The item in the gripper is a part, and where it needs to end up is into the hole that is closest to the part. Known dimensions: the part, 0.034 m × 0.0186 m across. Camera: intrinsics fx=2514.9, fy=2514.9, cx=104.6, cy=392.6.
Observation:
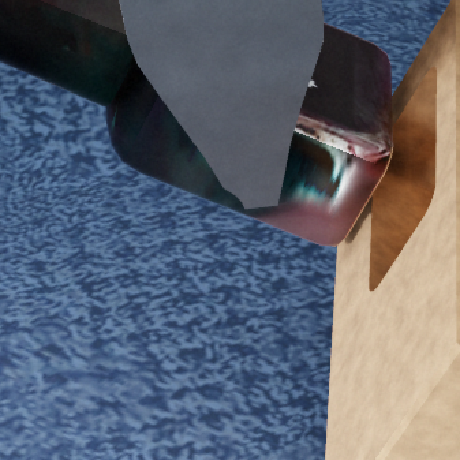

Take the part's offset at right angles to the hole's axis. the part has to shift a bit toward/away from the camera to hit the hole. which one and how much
toward, 21.5 mm
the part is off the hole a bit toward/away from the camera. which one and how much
away, 21.5 mm
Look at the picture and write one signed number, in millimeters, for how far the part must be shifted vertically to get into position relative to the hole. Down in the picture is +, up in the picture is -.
+1.4 mm
